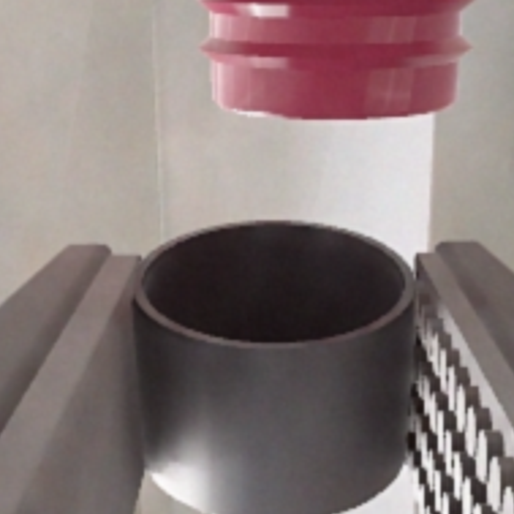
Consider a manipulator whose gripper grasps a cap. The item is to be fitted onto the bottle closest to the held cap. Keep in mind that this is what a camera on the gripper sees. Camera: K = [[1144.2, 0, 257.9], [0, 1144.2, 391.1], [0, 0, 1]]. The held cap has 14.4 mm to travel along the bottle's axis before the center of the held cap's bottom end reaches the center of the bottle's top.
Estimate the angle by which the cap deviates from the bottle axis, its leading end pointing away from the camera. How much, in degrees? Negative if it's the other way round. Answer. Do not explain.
-10.9
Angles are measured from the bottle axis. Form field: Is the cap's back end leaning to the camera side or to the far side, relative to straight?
The back end leans 10.9° to the far side.
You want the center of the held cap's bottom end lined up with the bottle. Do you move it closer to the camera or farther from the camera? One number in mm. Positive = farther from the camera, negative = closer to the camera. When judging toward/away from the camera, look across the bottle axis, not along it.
6.9
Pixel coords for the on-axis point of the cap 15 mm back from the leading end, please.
(273, 417)
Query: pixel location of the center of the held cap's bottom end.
(273, 277)
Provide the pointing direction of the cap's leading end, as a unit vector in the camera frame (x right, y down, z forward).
[0.00, -0.85, -0.53]
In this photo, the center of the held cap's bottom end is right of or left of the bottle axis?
Left
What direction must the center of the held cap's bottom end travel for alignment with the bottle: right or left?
Right
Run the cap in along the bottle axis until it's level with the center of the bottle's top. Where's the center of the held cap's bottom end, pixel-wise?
(273, 114)
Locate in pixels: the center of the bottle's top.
(334, 103)
